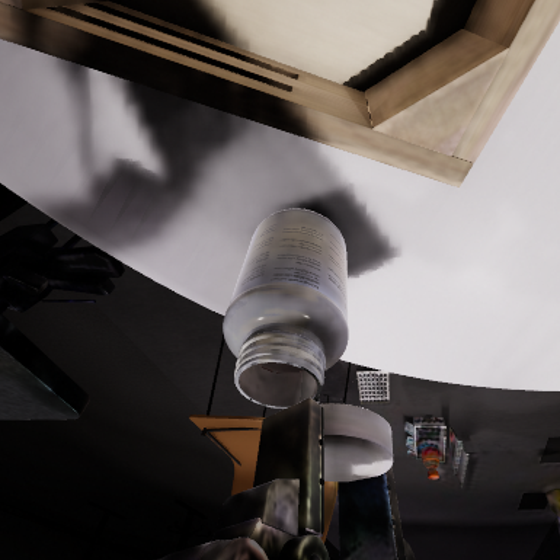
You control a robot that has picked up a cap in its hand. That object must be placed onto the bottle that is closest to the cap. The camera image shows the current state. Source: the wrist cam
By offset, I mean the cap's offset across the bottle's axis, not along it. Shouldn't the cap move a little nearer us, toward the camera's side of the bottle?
Yes
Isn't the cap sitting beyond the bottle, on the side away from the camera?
Yes
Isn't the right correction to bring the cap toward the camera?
Yes
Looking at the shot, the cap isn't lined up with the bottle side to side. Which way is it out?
Right
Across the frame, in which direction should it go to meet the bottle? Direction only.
left
